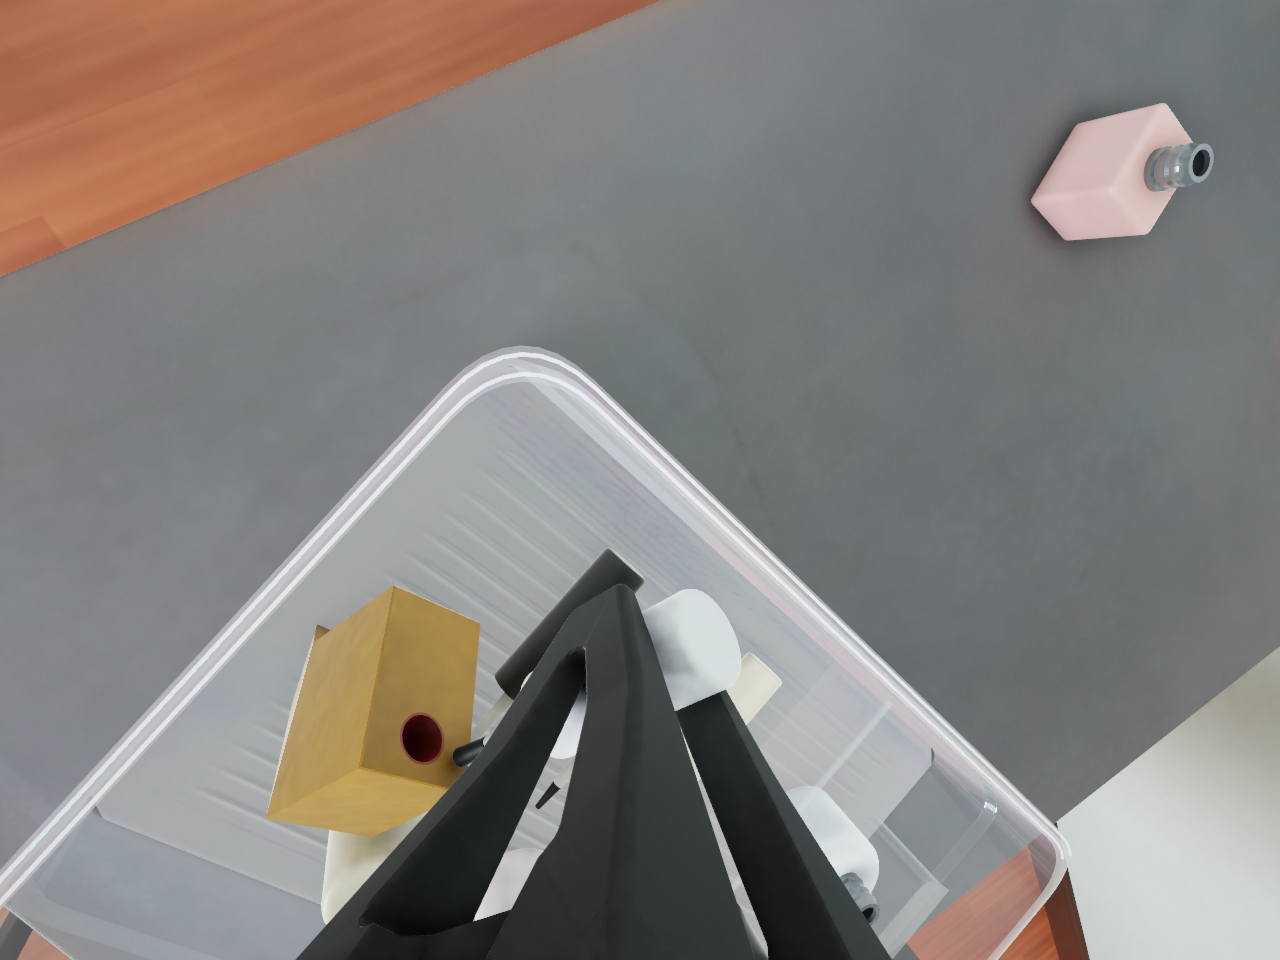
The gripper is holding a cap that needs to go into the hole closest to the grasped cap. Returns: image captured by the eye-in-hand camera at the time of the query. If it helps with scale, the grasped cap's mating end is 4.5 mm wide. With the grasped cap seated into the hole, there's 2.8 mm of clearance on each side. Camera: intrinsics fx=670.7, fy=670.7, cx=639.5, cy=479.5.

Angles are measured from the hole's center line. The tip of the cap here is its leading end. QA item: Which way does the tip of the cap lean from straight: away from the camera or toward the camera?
The tip leans 2° away from the camera.

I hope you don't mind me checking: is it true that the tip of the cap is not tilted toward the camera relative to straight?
Yes

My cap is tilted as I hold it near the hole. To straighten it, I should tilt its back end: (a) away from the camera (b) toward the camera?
a

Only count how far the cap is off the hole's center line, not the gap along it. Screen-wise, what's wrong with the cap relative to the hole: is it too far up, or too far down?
It's too far down on the screen.

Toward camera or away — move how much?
6 mm toward the camera.

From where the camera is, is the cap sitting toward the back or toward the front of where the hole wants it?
back
